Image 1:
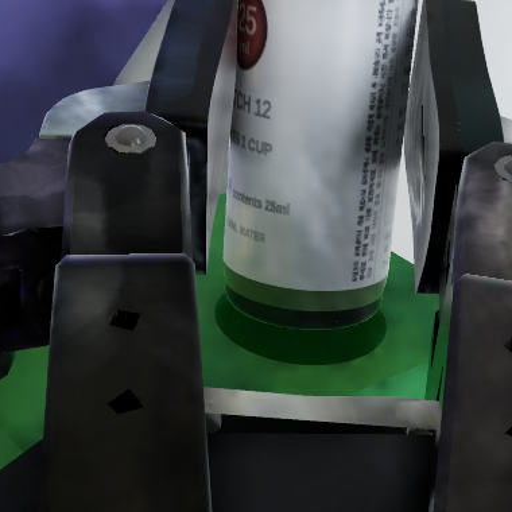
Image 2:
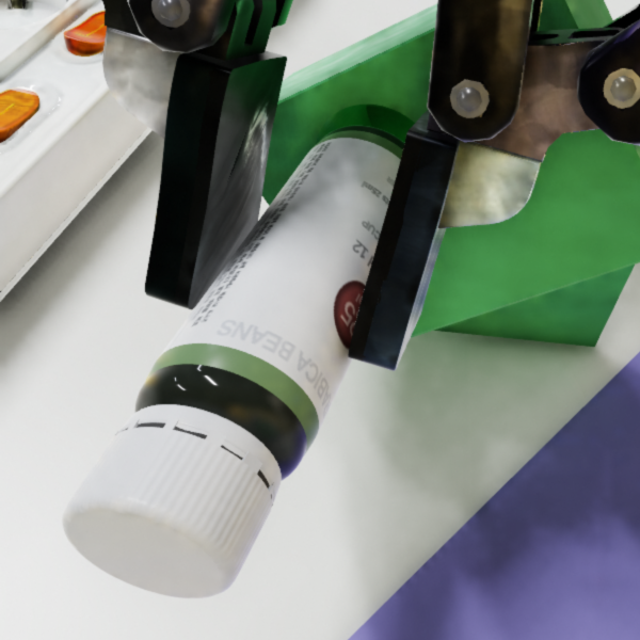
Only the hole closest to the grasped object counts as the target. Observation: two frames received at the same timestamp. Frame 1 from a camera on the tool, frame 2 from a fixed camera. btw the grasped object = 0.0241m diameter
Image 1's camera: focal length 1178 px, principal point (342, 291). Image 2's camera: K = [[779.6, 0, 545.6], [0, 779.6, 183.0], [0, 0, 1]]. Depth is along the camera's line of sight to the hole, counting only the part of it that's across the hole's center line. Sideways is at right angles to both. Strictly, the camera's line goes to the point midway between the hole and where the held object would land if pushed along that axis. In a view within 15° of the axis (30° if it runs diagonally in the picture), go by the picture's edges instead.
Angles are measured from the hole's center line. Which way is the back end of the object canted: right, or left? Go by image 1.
It's canted left.
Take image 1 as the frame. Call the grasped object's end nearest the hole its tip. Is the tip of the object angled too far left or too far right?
Too far right
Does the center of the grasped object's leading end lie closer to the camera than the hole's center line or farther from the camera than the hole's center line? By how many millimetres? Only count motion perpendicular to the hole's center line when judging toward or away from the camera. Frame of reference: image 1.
0.6 mm farther
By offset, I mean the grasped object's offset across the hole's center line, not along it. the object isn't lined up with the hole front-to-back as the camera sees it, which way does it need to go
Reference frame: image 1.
forward, toward the camera
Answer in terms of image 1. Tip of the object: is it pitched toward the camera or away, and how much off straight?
Toward, 9°
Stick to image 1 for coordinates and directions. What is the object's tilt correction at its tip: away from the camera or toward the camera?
The tip needs 9° away from the camera.
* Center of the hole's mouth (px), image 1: (301, 317)
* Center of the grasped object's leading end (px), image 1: (302, 305)
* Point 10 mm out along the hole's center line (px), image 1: (308, 257)
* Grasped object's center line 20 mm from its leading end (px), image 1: (313, 174)
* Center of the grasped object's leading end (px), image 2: (373, 170)
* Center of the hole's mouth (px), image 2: (376, 164)
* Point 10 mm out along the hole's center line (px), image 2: (358, 187)
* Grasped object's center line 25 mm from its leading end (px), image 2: (324, 253)
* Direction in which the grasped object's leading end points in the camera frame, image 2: [0.16, -0.58, 0.80]
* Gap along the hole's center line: 1.6 mm
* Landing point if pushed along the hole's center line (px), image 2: (376, 166)
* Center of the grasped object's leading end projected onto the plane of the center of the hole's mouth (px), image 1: (301, 315)
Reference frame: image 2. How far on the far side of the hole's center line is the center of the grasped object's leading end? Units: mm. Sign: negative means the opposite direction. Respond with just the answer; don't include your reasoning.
0.5
